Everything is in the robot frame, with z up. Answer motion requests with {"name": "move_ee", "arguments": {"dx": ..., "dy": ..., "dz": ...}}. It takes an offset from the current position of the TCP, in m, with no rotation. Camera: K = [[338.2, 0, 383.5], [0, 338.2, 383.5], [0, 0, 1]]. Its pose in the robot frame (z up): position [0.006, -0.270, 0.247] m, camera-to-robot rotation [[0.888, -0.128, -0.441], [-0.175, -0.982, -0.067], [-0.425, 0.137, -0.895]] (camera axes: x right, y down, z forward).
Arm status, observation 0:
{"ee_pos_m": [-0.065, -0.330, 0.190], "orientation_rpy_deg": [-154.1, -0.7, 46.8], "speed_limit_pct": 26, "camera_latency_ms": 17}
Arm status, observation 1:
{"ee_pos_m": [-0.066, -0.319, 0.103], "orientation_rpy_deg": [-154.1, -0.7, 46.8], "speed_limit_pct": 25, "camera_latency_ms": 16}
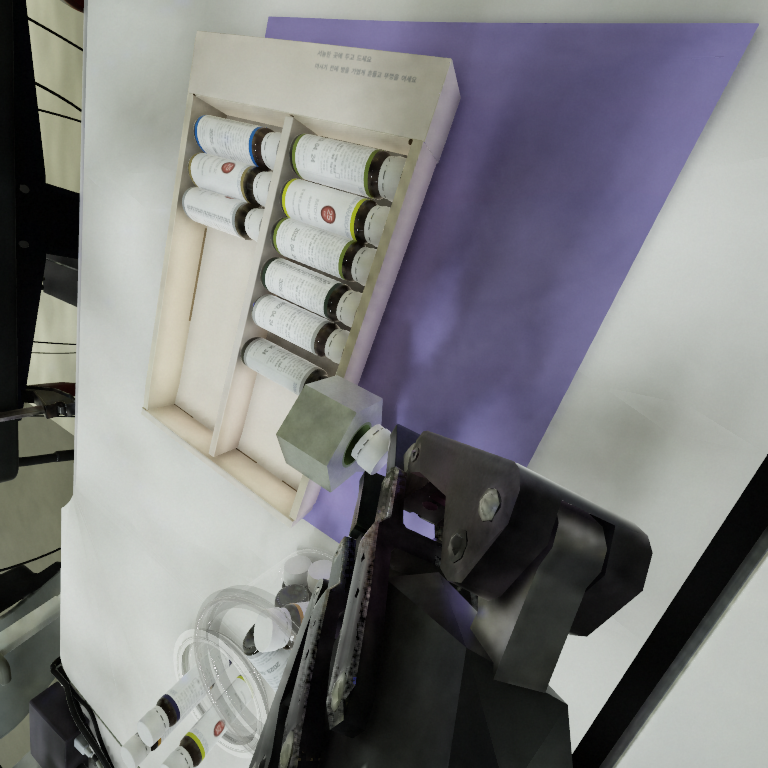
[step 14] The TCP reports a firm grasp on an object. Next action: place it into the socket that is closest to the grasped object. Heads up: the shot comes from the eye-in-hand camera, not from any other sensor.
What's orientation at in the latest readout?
[-154.1, -0.7, 46.8]
